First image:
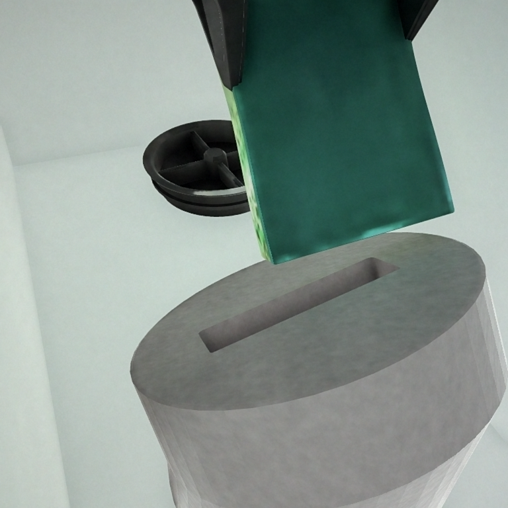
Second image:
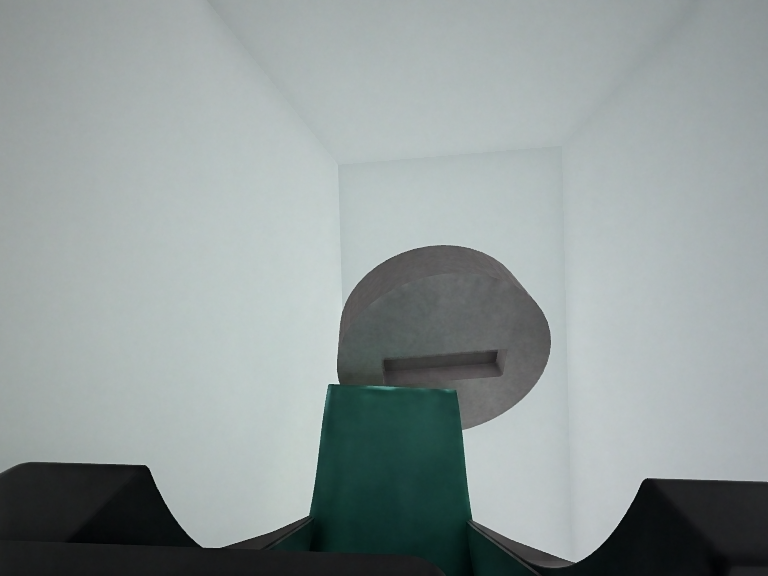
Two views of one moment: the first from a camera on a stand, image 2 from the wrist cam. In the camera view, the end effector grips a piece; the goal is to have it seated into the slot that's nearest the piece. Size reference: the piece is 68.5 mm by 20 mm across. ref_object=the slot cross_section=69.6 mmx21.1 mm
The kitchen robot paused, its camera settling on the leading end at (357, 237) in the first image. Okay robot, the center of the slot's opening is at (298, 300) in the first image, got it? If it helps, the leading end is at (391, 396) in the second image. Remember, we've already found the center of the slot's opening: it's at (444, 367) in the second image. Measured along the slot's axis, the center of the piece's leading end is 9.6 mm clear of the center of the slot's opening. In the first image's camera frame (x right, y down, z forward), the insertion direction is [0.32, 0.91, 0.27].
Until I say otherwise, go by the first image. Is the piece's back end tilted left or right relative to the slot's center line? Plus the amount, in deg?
Right, 3°
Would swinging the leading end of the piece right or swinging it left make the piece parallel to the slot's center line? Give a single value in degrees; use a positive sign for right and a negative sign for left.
+3
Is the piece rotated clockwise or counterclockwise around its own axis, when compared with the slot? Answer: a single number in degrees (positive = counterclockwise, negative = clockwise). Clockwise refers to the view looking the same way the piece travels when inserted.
-4
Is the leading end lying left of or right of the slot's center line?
Right
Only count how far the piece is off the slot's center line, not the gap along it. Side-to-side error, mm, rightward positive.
26.2 mm
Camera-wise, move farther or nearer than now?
Nearer
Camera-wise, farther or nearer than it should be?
Farther
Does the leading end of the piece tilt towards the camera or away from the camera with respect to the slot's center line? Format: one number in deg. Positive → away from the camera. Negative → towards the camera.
-8
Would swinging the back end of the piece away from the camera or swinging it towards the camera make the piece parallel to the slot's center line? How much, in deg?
Towards, 8°
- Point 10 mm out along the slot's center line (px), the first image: (289, 274)
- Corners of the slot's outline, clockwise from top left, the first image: (197, 332), (371, 256), (401, 267), (210, 353)
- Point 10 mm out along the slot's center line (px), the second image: (448, 381)
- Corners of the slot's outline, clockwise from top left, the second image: (381, 358), (507, 348), (502, 376), (383, 385)
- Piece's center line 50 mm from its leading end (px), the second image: (390, 497)
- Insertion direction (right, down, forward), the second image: [-0.06, -0.51, 0.86]
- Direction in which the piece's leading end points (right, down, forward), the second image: [0.03, -0.61, 0.79]
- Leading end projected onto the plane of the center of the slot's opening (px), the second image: (390, 383)
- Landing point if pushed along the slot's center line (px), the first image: (364, 261)
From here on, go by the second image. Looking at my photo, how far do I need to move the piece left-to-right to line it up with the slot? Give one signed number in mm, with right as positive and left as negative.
+32.0 mm
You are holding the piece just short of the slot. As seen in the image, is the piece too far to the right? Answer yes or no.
No
